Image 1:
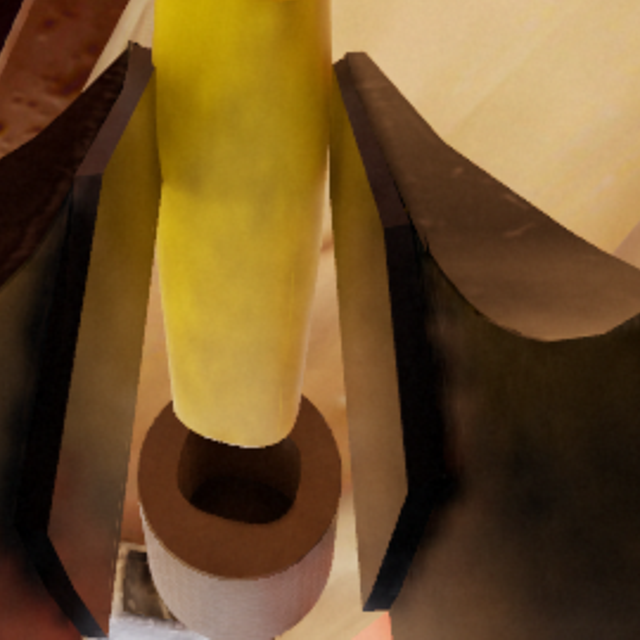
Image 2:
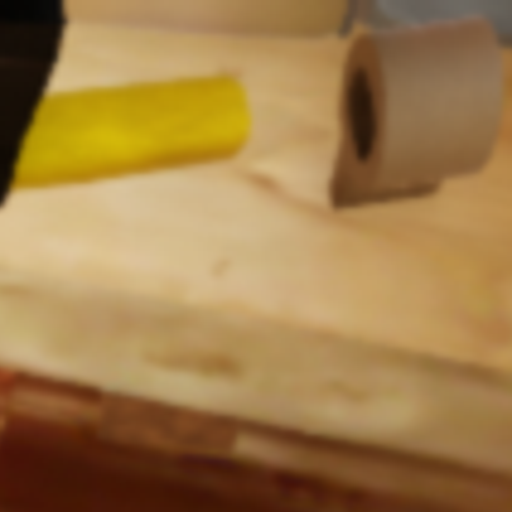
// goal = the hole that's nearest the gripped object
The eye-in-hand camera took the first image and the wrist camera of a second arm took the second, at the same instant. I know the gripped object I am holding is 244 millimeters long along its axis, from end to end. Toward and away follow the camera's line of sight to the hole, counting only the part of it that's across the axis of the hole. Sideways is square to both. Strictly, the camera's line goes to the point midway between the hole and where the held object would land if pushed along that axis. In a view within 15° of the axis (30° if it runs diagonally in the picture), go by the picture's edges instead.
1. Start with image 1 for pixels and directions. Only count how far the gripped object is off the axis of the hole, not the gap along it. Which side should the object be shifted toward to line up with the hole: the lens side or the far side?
the far side
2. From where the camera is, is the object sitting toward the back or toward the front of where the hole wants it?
front
